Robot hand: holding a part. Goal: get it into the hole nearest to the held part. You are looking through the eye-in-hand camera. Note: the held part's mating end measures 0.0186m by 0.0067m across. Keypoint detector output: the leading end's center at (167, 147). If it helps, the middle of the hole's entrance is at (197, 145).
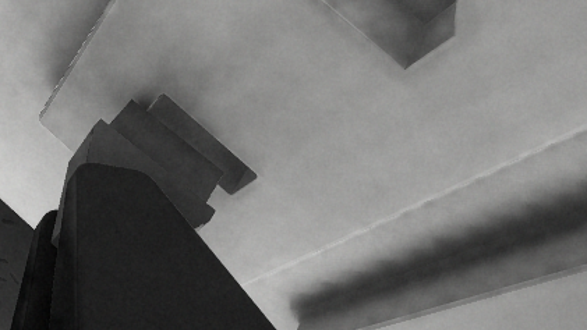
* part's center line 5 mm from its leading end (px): (154, 164)
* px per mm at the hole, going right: 6.3

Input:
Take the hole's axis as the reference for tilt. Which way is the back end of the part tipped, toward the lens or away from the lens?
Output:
Toward the lens

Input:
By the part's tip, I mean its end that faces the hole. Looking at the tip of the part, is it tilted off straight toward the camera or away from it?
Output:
Away
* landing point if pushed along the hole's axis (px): (172, 140)
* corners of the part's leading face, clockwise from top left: (131, 99), (224, 172), (201, 193), (113, 123)

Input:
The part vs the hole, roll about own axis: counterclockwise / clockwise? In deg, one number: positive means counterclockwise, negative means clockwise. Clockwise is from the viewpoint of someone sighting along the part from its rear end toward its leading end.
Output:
3

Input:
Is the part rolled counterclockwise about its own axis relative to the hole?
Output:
yes

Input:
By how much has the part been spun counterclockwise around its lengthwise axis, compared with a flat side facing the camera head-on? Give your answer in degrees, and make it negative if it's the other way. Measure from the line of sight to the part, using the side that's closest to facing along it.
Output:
-4
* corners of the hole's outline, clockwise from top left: (162, 92), (257, 176), (229, 195), (140, 117)

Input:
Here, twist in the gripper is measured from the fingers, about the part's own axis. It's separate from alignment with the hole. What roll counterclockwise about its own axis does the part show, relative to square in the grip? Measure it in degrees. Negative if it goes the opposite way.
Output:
-1

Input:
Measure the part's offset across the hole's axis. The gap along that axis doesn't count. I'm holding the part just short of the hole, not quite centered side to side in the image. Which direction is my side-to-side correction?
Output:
Rightward.

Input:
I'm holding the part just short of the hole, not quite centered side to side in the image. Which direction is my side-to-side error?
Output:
Leftward.

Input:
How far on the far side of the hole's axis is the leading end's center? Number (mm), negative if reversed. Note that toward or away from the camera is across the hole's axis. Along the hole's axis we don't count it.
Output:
2.6

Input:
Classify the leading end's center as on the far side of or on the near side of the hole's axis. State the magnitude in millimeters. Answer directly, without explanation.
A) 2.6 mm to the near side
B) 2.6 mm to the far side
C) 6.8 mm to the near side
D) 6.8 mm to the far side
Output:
B

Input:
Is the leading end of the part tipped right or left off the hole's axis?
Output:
left

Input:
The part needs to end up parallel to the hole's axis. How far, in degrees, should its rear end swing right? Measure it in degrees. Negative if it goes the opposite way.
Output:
-2
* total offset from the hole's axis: 4.4 mm
